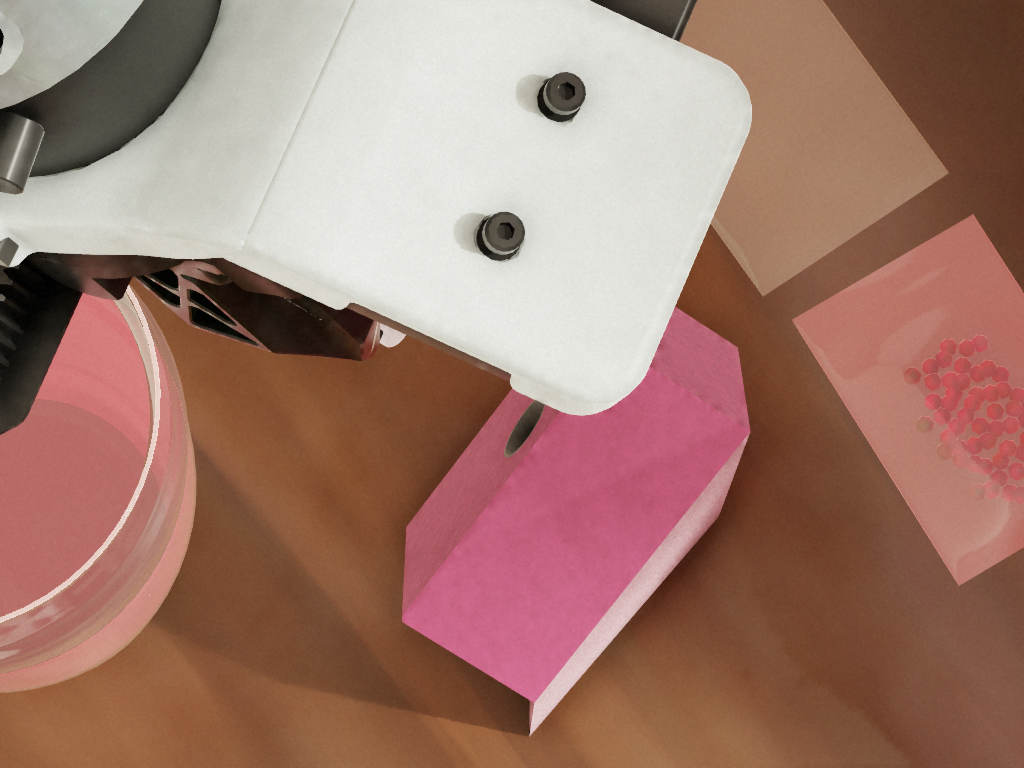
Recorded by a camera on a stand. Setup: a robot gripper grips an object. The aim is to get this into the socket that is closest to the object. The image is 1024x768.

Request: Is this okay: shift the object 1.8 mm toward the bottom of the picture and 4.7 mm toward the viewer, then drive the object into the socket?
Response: Not yet. Swing the object's back end 3 degrees toward the bottom of the picture and 15 degrees away from the viewer, pivoting on its leading end. Then make that move, and slide it straight in.
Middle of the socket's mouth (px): (525, 426)
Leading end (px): (398, 333)
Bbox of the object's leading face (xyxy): [385, 316, 411, 349]
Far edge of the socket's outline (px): (518, 421)
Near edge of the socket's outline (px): (532, 430)
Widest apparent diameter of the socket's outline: 68 px
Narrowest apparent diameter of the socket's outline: 17 px
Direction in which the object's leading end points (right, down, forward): [0.71, 0.51, 0.48]
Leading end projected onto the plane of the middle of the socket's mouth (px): (525, 413)
